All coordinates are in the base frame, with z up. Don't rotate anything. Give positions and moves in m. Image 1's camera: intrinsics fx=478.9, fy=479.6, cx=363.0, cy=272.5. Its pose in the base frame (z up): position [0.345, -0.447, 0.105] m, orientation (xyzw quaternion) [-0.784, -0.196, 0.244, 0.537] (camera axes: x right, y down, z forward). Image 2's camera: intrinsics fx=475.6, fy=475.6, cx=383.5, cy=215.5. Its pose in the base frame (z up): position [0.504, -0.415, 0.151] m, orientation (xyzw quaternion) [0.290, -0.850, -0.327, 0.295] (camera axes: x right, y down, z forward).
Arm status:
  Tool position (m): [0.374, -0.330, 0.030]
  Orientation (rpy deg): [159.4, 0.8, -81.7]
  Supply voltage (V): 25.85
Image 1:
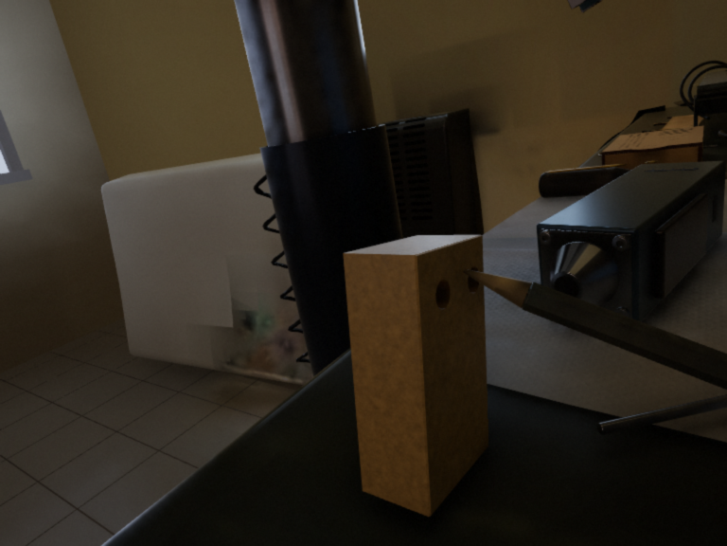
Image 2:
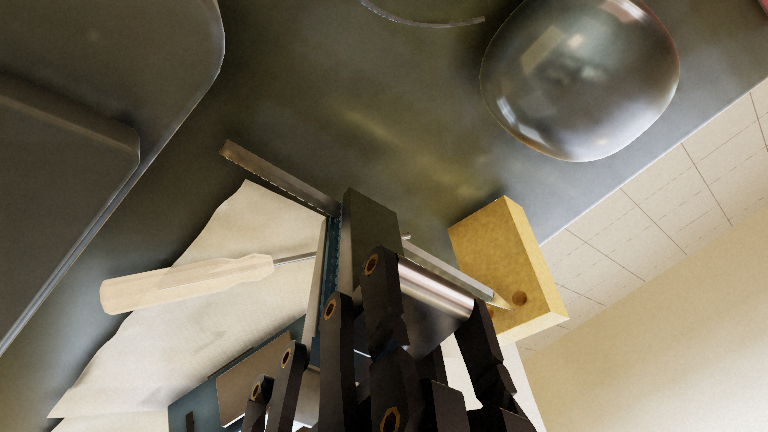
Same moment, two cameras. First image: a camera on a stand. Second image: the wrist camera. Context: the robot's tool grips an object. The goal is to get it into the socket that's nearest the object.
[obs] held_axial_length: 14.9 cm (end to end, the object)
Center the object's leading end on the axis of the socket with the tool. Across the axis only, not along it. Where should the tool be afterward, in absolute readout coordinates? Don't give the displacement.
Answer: [0.374, -0.334, 0.025]
